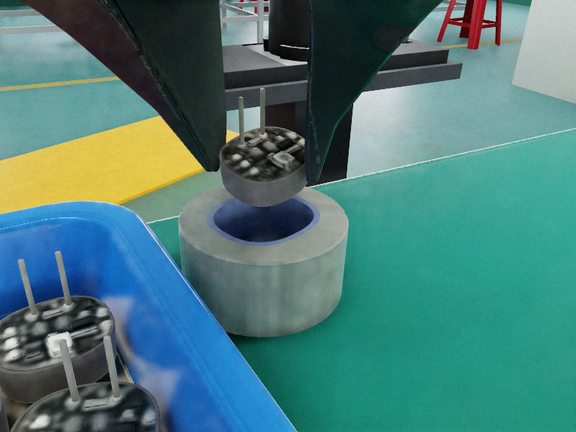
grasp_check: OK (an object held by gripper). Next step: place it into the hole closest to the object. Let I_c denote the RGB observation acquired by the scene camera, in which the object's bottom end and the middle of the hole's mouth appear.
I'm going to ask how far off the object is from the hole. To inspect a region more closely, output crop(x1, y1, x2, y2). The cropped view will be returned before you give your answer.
crop(130, 50, 410, 330)
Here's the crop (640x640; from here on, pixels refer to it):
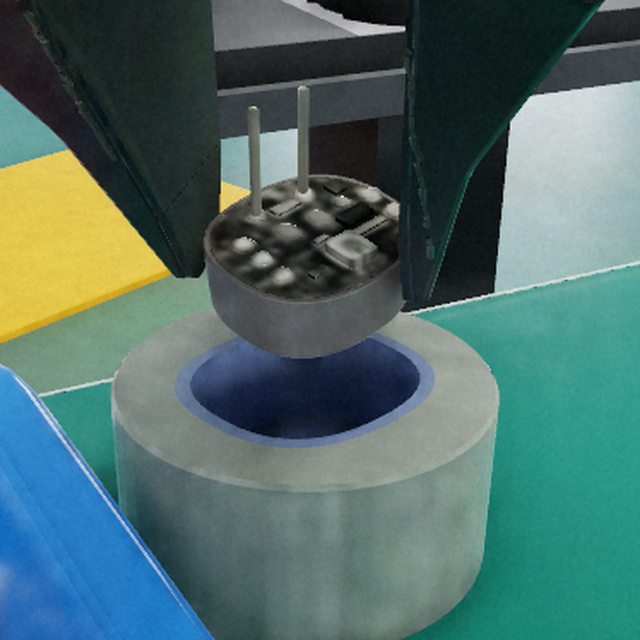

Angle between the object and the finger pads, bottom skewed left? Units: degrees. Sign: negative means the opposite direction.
0.4

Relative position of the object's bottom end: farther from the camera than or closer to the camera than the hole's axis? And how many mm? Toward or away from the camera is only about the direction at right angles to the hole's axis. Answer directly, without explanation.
Farther, 11.9 mm

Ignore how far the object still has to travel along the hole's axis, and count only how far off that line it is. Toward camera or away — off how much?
11.9 mm away from the camera.

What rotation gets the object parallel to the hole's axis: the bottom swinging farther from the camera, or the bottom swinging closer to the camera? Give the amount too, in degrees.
Closer, 14.1°

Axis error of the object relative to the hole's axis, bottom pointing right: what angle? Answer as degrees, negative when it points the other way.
0.4

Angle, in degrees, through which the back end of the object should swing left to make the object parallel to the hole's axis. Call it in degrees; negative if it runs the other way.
-0.4

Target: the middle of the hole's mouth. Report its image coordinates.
[306, 378]

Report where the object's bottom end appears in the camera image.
[311, 296]

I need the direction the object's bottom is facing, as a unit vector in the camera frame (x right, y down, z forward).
[-0.03, 0.73, 0.68]

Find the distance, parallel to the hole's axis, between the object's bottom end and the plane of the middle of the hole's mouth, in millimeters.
6.1 mm

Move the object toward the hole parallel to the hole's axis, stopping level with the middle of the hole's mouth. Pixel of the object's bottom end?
[310, 336]

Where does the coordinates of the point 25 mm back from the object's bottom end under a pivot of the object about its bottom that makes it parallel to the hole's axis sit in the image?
[314, 114]

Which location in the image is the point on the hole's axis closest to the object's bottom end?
[307, 336]

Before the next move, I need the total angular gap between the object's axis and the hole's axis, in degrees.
14.1°
